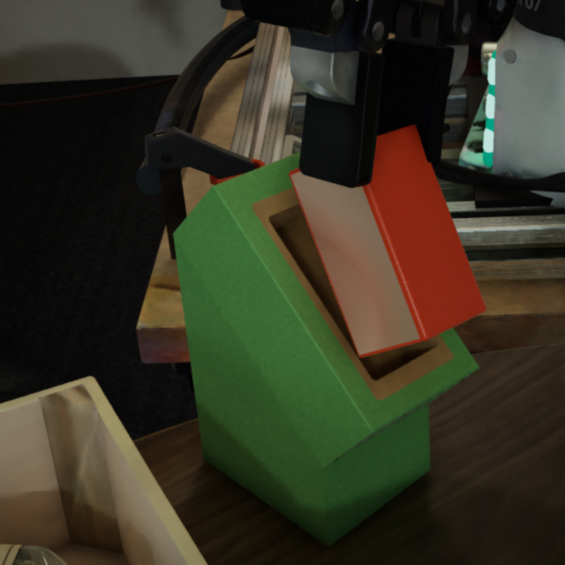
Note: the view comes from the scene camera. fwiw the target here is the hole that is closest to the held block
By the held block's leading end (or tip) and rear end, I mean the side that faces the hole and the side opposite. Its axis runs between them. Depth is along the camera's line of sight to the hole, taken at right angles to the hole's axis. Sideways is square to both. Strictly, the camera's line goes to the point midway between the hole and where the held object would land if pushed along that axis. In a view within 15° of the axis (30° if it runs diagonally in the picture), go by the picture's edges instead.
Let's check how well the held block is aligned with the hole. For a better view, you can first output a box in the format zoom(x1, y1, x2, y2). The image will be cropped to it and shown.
zoom(140, 160, 480, 500)
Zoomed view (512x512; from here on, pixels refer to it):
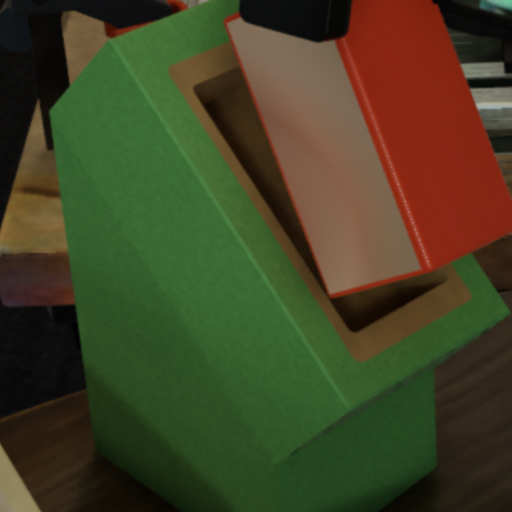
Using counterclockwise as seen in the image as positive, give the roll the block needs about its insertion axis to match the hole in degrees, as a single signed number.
2
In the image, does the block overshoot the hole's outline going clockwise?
Yes.
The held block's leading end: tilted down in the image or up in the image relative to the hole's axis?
up
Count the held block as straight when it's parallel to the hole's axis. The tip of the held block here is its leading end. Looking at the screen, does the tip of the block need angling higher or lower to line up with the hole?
Lower
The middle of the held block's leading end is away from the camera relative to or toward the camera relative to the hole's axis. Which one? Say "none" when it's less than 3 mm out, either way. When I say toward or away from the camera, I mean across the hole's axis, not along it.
none
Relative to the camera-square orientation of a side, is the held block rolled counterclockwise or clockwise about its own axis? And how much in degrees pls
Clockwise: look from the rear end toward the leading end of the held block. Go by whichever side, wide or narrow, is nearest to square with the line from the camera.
1° counterclockwise
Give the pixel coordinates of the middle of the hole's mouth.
(321,184)
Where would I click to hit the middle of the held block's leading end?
(322,140)
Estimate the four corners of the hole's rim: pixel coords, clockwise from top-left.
(190,87), (292,43), (449,279), (352,335)
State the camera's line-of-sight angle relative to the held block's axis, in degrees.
45
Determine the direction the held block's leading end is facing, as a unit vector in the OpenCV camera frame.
[-0.62, 0.22, 0.75]
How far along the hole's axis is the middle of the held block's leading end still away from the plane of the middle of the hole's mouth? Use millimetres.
9.8 mm
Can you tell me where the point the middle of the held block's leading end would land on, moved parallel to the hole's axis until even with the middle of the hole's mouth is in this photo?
(298,162)
